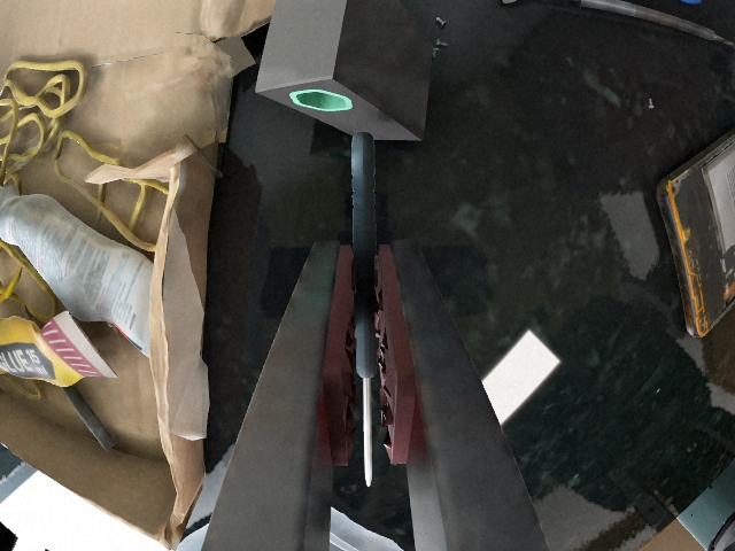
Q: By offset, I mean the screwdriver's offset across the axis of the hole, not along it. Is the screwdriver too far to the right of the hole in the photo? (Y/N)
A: Y
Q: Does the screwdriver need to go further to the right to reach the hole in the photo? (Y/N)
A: N
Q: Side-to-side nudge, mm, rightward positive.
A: -9 mm
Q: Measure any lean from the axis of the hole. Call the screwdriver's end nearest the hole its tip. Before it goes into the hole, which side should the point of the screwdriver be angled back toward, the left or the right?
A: It should be angled back toward the right.
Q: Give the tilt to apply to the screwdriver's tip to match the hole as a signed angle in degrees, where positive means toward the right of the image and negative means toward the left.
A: +8°
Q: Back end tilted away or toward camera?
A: toward
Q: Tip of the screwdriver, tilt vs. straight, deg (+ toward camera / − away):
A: -3°
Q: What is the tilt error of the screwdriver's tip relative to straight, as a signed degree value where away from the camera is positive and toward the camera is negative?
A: +3°
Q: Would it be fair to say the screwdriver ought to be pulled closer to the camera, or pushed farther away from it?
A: pulled
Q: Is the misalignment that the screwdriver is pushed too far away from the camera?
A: Yes
